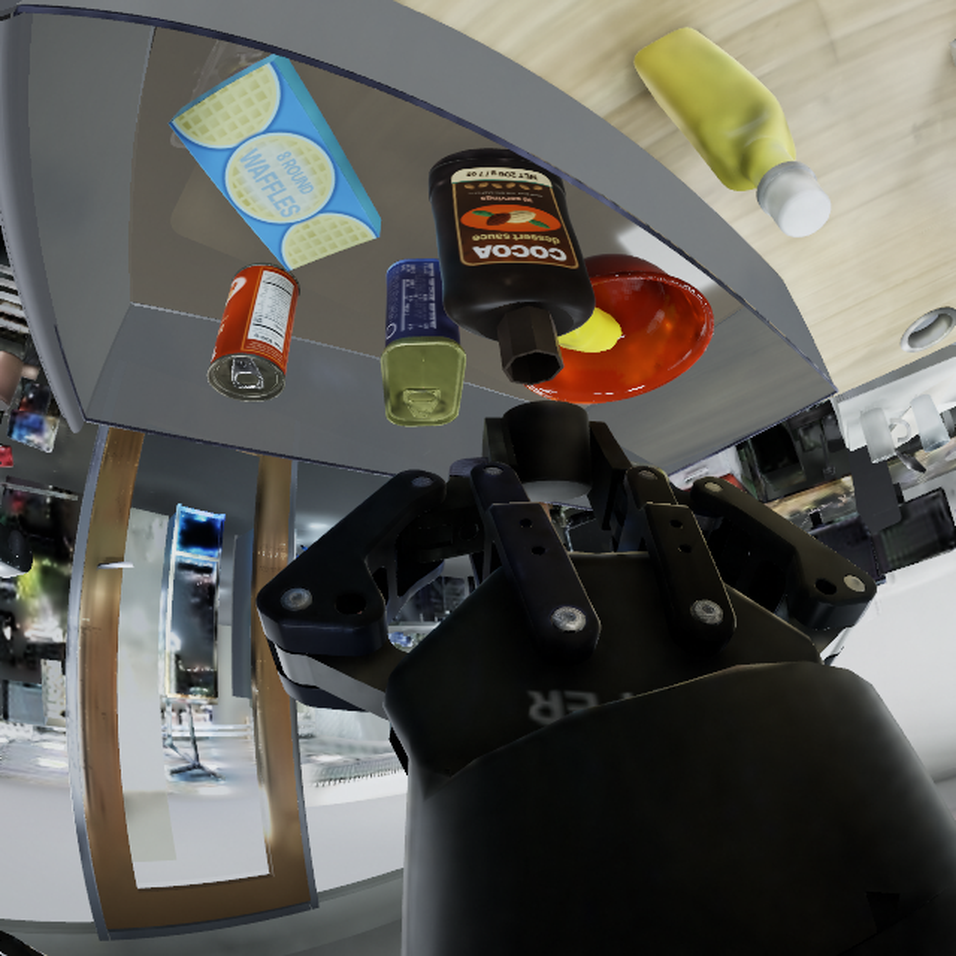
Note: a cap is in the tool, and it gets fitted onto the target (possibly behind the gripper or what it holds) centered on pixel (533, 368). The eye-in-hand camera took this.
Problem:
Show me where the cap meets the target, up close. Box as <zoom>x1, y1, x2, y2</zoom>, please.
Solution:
<zoom>420, 280, 700, 560</zoom>
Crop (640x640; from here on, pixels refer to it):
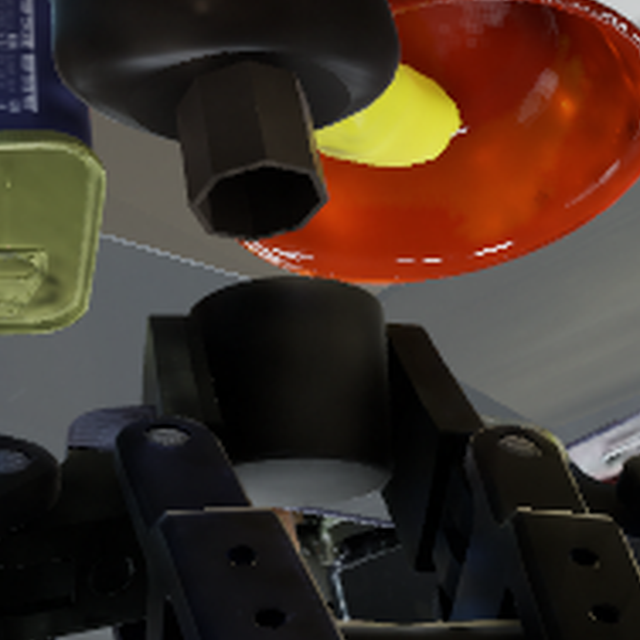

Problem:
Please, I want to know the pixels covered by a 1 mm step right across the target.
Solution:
5.6

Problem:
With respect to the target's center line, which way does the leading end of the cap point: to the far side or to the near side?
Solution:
Near side

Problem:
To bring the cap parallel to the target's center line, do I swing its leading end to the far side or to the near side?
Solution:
Far side

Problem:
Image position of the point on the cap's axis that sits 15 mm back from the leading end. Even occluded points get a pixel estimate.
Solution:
(288, 410)

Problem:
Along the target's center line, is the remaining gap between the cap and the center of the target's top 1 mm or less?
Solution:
No

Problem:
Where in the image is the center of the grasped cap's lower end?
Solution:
(285, 317)

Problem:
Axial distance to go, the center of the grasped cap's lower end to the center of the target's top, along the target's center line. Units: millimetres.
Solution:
32 mm

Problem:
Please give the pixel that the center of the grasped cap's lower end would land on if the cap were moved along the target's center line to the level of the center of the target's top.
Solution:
(255, 149)

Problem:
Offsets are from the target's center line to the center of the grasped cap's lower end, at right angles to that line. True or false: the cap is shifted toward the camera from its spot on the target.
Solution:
True

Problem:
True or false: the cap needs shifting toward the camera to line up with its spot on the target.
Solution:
False

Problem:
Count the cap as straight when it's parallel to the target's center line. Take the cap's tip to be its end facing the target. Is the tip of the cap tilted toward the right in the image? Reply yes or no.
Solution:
yes

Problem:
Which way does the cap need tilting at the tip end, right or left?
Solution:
Left

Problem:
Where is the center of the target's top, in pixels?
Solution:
(259, 203)
